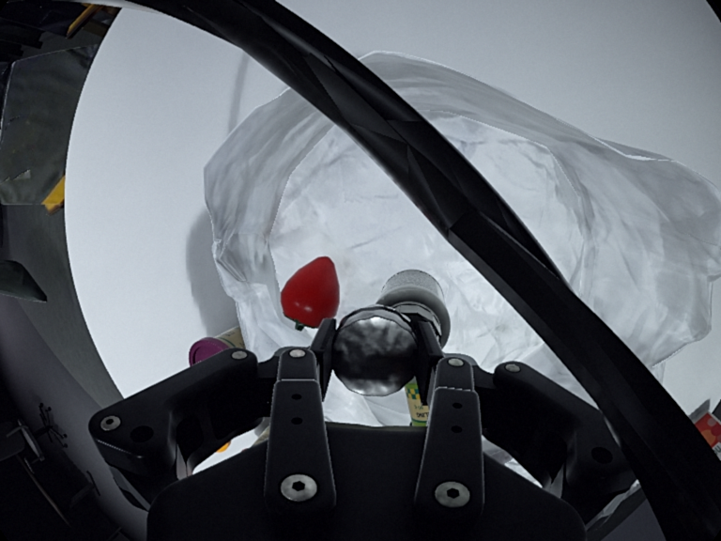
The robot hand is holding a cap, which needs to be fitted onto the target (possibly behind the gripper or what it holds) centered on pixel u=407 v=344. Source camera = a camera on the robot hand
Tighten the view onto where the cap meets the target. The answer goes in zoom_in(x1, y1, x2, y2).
zoom_in(300, 250, 510, 460)
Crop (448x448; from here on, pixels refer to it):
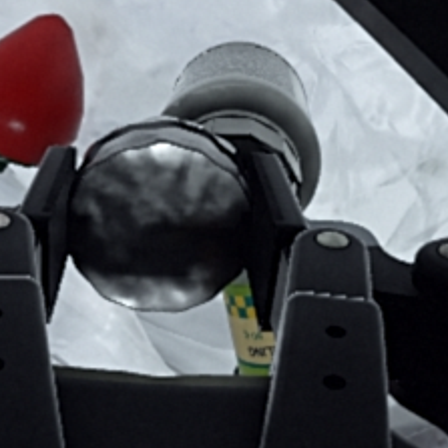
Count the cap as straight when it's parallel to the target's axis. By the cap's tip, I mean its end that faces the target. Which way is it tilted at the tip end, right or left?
left
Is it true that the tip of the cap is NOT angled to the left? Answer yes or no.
no
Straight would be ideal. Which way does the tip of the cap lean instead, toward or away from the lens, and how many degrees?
Away from the lens, 3°
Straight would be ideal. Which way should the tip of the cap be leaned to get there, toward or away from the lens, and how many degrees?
Toward the lens, 3°
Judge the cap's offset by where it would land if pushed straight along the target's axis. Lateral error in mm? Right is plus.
-15 mm
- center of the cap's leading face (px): [160, 203]
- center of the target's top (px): [229, 200]
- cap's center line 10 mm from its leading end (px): [159, 222]
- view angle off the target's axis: 24°
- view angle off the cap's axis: 23°
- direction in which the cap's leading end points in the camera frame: [0.07, -0.16, 0.99]
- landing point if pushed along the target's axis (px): [166, 186]
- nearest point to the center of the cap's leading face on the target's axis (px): [227, 218]
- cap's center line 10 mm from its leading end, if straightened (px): [153, 223]
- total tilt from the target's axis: 7°
